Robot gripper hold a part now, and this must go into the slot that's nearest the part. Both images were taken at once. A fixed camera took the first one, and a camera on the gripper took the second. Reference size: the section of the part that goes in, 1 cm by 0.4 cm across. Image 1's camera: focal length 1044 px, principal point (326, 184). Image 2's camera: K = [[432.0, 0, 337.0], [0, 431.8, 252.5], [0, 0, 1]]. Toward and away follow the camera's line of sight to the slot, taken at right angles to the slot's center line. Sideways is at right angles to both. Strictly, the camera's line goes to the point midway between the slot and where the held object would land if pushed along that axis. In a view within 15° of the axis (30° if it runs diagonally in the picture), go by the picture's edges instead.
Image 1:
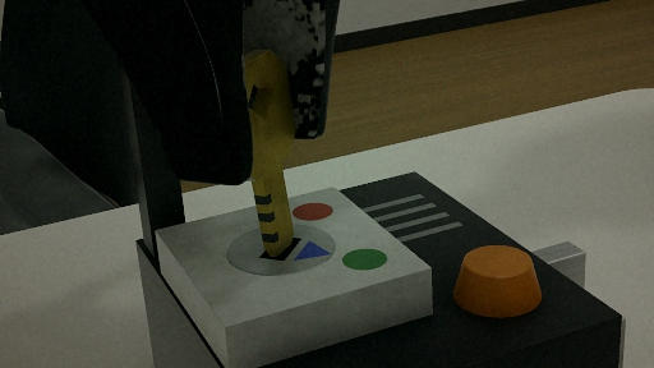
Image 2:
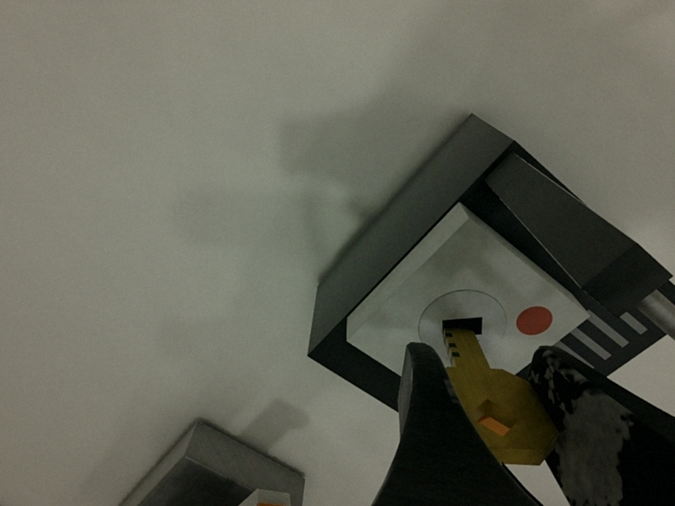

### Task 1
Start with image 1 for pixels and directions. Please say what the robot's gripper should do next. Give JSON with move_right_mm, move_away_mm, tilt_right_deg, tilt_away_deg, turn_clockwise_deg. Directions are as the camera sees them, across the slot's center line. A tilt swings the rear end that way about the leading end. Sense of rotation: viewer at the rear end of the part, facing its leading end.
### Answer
{"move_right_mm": 0.1, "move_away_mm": 2.2, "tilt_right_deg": 5, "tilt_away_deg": -2, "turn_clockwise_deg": -8}
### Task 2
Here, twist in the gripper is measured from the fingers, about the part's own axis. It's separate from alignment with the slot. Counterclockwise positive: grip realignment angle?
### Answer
-3°
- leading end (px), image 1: (280, 250)
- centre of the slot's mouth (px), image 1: (281, 248)
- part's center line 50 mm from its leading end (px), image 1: (248, 74)
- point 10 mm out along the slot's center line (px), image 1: (278, 215)
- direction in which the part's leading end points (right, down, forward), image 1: [0.15, 0.91, 0.38]
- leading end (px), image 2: (456, 330)
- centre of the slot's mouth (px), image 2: (462, 327)
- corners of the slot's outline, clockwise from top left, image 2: (444, 321), (480, 318), (479, 333), (444, 335)
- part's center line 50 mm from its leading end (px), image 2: (500, 443)
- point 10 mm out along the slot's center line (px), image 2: (469, 345)
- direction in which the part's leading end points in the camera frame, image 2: [0.05, -0.36, 0.93]
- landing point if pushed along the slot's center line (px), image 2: (456, 329)
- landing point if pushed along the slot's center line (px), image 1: (281, 251)
